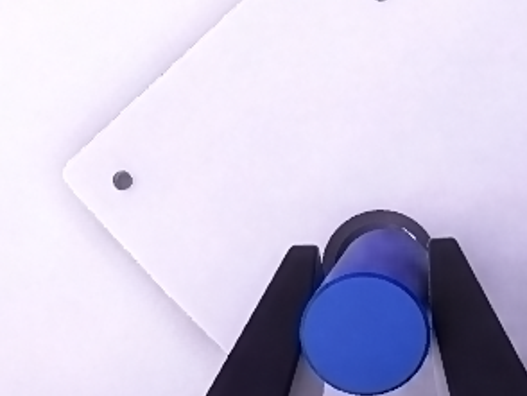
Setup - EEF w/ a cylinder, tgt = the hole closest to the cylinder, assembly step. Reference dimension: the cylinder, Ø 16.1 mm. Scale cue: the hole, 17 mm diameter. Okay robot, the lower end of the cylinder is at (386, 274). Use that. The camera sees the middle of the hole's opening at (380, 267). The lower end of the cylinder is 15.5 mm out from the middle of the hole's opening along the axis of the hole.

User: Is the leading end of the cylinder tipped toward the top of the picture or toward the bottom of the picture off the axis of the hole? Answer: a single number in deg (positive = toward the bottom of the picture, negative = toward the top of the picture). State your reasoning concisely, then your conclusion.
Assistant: Leading end at (386, 274)
30 mm back along its center line: (374, 306)
If it were straight, that would be at (403, 293)
The difference has a component of 13.7 px toward the bottom of the picture
At about 6.84 px/mm, that's 13.7 / 6.84 = 2.0 mm
Its back end leans asin(2.0 / 30) = 4° that way, so its leading end points toward the top of the picture
=> -4

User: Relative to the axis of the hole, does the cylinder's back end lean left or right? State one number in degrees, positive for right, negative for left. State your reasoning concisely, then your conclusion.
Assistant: Leading end at (386, 274)
30 mm back along its center line: (374, 306)
If it were straight, that would be at (403, 293)
The difference has a component of 28.9 px left
At about 7.04 px/mm, that's 28.9 / 7.04 = 4.1 mm
Its back end leans asin(4.1 / 30) = 8° that way, so its leading end points right
=> -8
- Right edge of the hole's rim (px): (426, 266)
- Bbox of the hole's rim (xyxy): [334, 222, 425, 311]
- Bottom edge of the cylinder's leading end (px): (386, 319)
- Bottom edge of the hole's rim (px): (380, 312)
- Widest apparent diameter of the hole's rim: 91 px
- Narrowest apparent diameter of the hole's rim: 89 px
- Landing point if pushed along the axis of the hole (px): (379, 267)
